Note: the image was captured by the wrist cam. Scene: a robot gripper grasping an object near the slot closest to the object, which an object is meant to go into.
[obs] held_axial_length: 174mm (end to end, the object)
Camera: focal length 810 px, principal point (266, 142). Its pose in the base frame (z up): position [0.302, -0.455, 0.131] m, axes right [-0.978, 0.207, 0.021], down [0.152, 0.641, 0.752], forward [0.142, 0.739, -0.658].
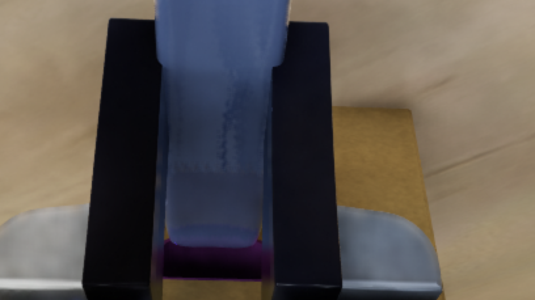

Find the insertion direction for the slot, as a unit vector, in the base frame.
[0.27, 0.96, 0.00]
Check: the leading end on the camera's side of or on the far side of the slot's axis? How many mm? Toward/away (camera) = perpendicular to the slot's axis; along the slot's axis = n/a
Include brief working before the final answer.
Leading end at (213, 242), slot at (214, 255)
Gap along the axis ≈ 2.6 mm
Pushed straight in, it lands at (212, 249)
Its miss has a component of 6.3 px away from the camera
Scale that way ≈ 4.08 px/mm
Offset = 6.3 / 4.08 = 1.5 mm
Answer: far side, 1.5 mm
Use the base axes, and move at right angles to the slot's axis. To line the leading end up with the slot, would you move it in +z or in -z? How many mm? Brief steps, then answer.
Move right ≈ 0.4 mm, along [-0.96, 0.27, 0.00]
Move away from the camera ≈ -1.5 mm, along [0.00, 0.00, -1.00]
z: 0.4 × 0.0 + -1.5 × -1.0 = 1.5 mm
Answer: +z, 1.5 mm
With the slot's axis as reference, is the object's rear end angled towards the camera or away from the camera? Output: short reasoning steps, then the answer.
If it were straight, the object would be seen about 34° from end-on
It's seen about 21° from end-on
Its rear end leans 34 - 21 = 13° towards the camera, so its leading end points away from the camera
Answer: towards
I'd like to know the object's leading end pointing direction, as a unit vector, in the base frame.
[0.26, 0.94, -0.24]
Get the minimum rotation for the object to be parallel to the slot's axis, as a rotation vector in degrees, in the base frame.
[13, -4, 0]
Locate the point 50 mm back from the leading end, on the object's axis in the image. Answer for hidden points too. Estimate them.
(217, 124)
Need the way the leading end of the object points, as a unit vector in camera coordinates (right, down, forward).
[-0.07, 0.46, 0.88]
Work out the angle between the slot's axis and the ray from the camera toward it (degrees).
33°
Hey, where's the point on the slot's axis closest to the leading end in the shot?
(214, 248)
